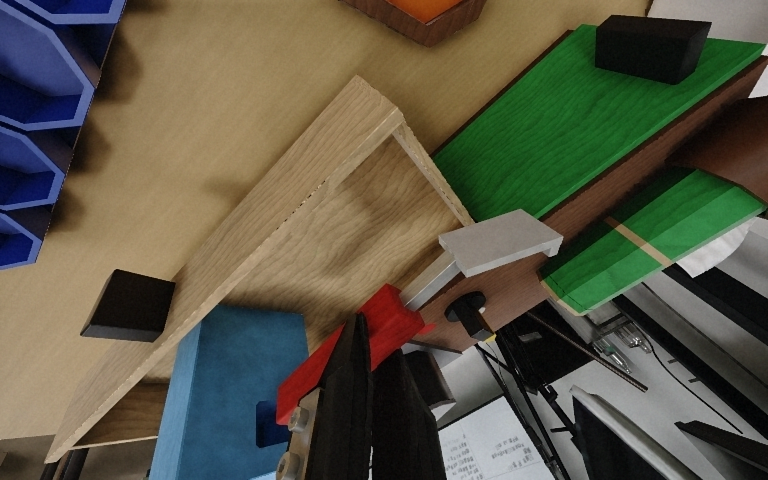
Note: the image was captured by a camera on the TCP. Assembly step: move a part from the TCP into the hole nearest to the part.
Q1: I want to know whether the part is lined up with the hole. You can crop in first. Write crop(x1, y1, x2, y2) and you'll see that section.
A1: crop(220, 370, 330, 480)
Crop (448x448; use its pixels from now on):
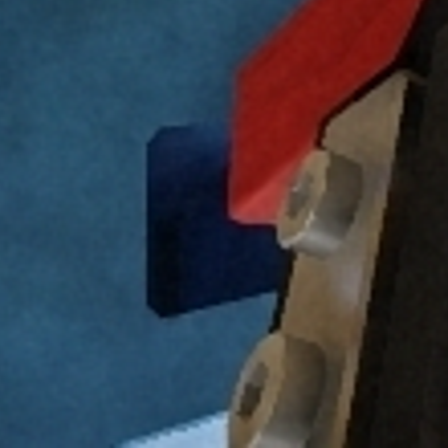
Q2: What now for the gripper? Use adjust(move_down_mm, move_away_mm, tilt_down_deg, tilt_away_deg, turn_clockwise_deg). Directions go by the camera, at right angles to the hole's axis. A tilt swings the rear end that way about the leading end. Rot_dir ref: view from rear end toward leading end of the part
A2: adjust(0.0, 4.1, 0, -6, -9)
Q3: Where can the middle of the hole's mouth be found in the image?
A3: [227, 206]
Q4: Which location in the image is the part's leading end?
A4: [294, 147]
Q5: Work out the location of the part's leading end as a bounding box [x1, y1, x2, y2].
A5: [219, 63, 359, 234]
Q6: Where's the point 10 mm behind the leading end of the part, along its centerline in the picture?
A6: [342, 103]
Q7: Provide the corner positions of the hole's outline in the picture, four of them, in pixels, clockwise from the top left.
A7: [146, 129], [293, 111], [308, 283], [146, 322]
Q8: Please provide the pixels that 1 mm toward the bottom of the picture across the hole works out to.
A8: 7.8
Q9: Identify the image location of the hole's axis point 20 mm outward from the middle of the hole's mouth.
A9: [303, 139]
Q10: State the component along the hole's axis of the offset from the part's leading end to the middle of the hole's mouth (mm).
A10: 24
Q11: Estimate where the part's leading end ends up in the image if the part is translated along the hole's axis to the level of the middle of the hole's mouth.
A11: [202, 228]
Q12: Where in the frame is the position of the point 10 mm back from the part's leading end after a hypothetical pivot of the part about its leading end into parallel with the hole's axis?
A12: [336, 109]
